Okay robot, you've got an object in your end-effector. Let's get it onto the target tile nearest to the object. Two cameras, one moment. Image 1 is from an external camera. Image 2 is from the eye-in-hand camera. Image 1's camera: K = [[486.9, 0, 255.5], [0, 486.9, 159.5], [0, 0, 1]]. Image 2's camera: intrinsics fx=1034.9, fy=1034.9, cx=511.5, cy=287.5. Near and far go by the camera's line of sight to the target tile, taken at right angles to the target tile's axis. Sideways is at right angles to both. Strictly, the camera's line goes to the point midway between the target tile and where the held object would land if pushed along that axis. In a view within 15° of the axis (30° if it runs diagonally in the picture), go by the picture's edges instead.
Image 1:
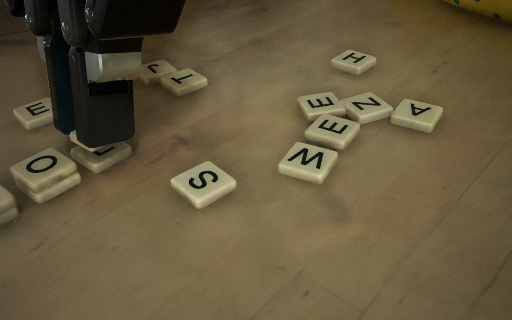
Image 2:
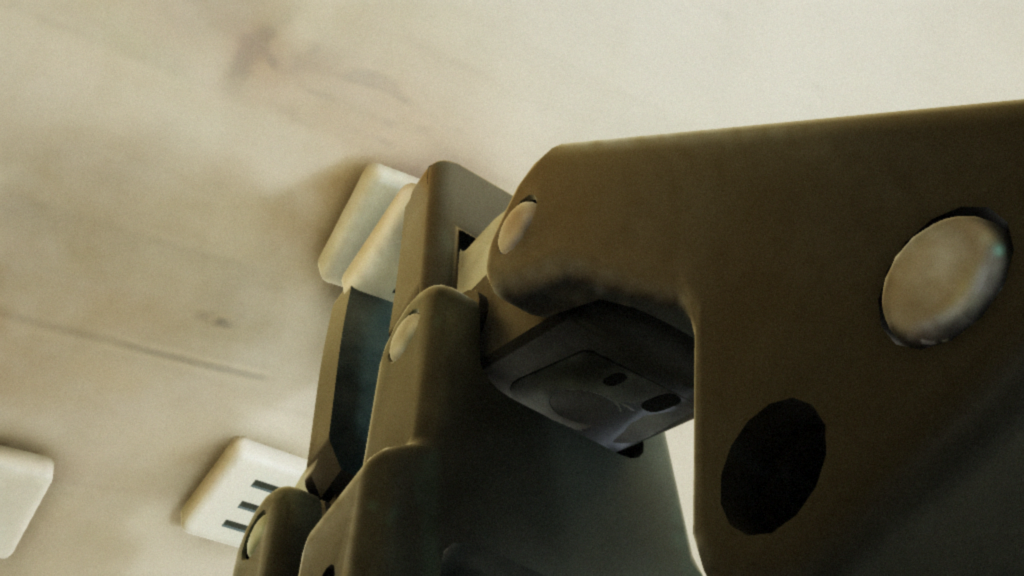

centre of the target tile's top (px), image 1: (100, 147)
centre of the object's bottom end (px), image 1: (101, 136)
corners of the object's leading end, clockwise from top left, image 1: (69, 140), (109, 120), (133, 131), (92, 153)
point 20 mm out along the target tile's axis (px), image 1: (89, 105)
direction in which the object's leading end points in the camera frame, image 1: [0.14, 0.84, 0.53]
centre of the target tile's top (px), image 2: (404, 248)
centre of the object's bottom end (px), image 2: (430, 253)
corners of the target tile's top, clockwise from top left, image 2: (374, 172), (490, 215), (431, 317), (316, 282)
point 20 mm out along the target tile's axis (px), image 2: (434, 327)
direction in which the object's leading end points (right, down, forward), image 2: [-0.24, -0.64, 0.73]
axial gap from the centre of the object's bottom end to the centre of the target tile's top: 7.5 mm
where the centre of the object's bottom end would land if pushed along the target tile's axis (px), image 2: (419, 227)
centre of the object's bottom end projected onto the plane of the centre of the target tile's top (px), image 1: (105, 151)
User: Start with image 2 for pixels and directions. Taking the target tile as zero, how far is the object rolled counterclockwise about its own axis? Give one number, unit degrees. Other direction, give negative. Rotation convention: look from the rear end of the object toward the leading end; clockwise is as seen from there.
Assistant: -3
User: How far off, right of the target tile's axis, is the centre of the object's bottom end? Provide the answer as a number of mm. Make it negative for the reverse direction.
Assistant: 3.1
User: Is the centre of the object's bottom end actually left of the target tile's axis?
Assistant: no
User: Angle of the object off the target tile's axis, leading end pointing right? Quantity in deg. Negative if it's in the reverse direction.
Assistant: 4
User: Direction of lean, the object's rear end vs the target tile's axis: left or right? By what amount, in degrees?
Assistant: 4° left
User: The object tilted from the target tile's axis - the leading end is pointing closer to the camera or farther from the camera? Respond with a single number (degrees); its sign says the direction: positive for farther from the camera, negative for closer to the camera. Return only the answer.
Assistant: -6
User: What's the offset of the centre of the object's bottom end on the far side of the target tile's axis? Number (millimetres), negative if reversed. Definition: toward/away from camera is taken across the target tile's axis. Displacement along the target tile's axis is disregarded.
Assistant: -2.5
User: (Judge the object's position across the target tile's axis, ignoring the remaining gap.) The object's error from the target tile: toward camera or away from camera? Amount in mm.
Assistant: Toward camera, 2.5 mm.
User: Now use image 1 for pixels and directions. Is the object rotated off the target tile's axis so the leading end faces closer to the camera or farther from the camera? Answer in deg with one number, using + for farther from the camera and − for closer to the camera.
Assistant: -5
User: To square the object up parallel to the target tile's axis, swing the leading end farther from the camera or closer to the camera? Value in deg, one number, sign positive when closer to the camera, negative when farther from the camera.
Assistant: -5
